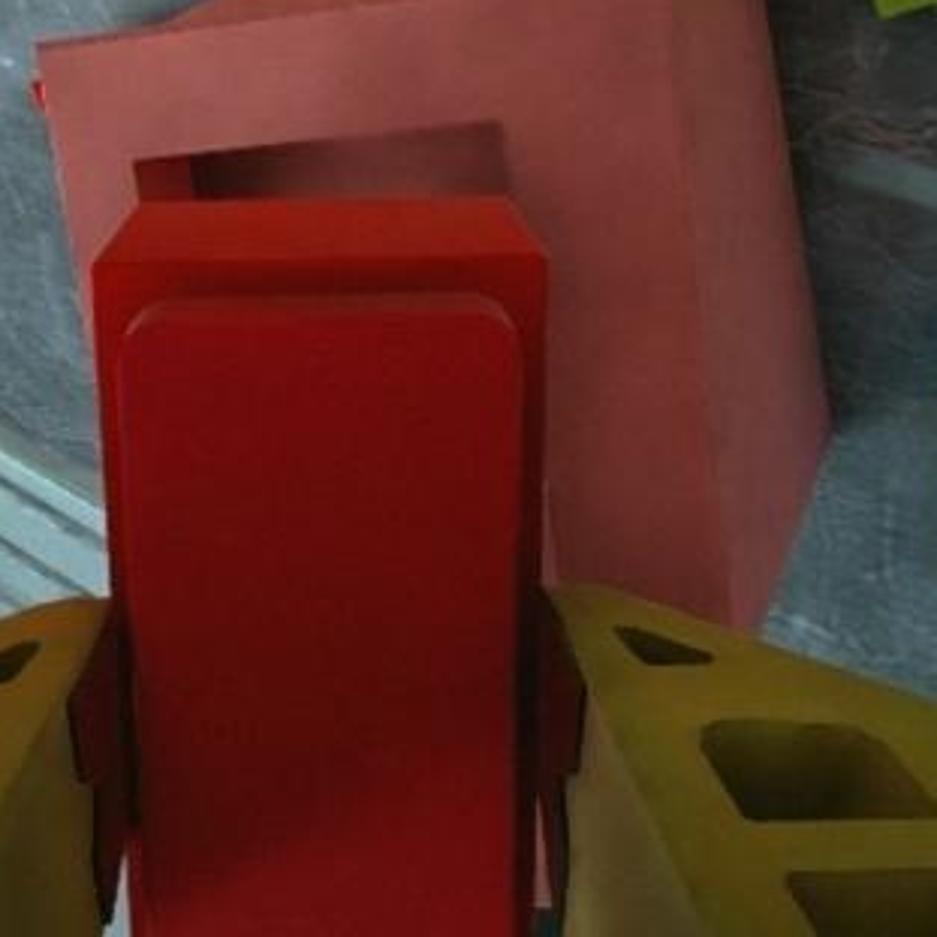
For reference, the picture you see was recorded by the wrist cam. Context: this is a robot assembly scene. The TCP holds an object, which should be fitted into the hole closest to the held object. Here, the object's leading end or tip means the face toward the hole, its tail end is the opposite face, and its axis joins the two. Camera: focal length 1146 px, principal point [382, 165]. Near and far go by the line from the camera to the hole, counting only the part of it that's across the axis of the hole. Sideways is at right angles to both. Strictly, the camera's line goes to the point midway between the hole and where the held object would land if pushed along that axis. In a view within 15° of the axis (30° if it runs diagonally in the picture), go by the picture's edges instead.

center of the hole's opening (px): [359, 477]
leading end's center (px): [329, 543]
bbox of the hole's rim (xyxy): [131, 117, 584, 790]
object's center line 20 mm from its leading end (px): [328, 684]
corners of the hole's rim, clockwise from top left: [131, 159], [500, 117], [584, 790], [240, 784]
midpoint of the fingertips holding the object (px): [329, 608]
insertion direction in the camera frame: [0.20, -0.17, 0.96]
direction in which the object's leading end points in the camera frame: [-0.04, -0.19, 0.98]
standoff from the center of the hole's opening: 12.7 mm
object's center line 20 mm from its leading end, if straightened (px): [262, 678]
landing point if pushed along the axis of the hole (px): [360, 481]
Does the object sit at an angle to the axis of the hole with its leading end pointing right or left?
left
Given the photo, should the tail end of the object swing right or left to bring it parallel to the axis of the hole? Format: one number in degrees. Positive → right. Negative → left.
-13
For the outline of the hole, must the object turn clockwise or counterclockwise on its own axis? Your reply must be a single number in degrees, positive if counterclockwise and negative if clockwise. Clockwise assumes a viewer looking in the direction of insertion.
8
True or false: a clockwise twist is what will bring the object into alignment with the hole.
False
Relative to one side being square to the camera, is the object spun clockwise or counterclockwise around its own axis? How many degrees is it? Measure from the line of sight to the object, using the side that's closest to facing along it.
counterclockwise, 1°
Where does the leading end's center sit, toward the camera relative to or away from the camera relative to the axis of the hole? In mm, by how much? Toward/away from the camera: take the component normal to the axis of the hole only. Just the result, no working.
away, 0.4 mm
